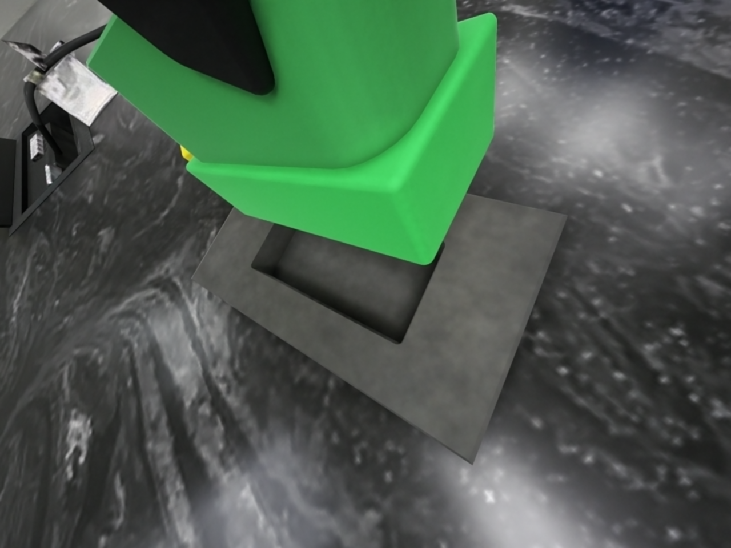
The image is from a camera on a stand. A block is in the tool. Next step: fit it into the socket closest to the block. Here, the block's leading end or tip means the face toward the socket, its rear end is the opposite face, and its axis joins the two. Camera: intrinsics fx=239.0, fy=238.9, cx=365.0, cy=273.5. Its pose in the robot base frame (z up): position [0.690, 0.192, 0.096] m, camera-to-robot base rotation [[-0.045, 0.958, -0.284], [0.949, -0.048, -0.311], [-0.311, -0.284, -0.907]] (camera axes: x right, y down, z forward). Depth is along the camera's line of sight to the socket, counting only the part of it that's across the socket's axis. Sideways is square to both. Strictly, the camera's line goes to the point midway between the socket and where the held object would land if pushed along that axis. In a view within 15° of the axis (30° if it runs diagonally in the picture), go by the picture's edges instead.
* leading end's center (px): (340, 182)
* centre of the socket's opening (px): (335, 256)
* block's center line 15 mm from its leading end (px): (303, 128)
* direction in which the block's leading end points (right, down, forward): [0.41, 0.44, 0.80]
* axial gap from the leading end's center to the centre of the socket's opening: 23.9 mm
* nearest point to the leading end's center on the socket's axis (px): (295, 223)
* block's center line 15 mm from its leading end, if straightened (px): (309, 135)
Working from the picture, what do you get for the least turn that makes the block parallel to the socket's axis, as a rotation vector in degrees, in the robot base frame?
[-7, 10, 0]
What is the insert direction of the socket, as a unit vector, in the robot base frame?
[0.00, 0.00, -1.00]
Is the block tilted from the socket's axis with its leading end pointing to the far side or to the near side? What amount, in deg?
near side, 12°
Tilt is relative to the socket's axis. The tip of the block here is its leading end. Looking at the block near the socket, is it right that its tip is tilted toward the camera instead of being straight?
Yes
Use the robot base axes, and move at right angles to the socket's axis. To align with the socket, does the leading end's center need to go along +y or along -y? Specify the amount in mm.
-y, 11.6 mm
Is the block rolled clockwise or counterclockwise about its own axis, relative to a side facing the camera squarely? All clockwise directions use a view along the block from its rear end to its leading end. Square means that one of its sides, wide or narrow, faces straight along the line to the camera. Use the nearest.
counterclockwise
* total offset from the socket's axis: 15.4 mm
